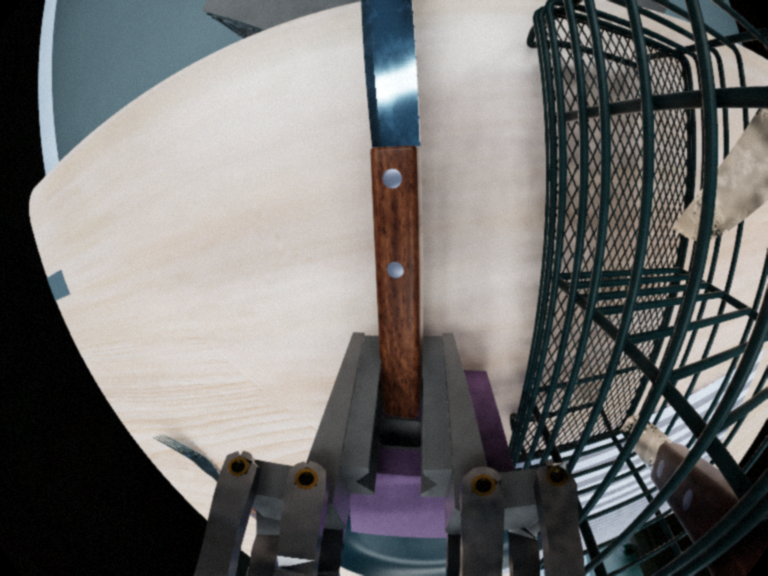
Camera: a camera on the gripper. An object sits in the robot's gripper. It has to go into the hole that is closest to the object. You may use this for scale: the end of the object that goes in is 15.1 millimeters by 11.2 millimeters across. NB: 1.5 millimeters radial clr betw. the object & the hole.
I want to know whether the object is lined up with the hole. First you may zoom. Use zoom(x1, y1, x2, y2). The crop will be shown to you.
zoom(300, 290, 480, 470)
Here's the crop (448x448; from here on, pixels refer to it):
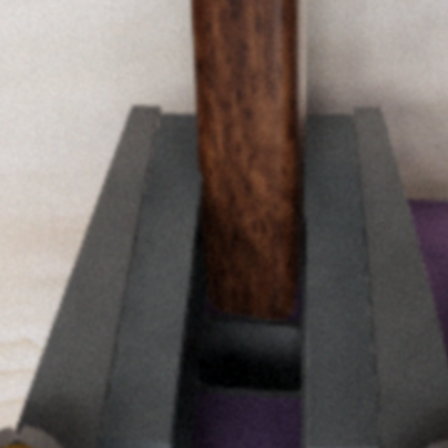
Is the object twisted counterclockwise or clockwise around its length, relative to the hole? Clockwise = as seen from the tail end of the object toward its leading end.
clockwise
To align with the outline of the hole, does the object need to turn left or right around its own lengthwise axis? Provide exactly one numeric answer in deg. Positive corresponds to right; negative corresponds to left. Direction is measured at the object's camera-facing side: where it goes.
+11
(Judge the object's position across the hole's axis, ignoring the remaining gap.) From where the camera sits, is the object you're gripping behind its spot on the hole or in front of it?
Behind
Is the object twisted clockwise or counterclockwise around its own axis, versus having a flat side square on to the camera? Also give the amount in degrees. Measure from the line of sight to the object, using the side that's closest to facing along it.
14 degrees clockwise
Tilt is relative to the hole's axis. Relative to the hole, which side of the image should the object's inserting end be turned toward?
Left
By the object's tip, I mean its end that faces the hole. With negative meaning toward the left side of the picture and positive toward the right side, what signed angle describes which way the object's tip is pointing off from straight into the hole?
+5°
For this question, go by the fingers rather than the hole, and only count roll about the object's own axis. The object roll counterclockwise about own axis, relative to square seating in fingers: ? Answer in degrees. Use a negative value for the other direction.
-11
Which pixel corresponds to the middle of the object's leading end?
(254, 303)
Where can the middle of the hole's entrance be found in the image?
(253, 355)
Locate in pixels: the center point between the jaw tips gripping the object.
(256, 172)
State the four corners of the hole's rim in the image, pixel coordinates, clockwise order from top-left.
(199, 319), (310, 327), (311, 393), (190, 384)
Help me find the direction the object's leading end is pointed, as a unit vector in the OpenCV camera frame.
[0.04, 0.93, 0.37]
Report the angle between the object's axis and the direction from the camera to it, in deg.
46
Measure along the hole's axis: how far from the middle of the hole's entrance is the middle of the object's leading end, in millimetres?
1 mm
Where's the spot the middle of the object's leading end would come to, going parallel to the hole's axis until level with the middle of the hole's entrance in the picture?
(254, 308)
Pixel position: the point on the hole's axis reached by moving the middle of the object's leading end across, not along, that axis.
(254, 350)
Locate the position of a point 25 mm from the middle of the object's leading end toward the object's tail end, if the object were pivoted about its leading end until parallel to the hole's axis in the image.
(268, 182)
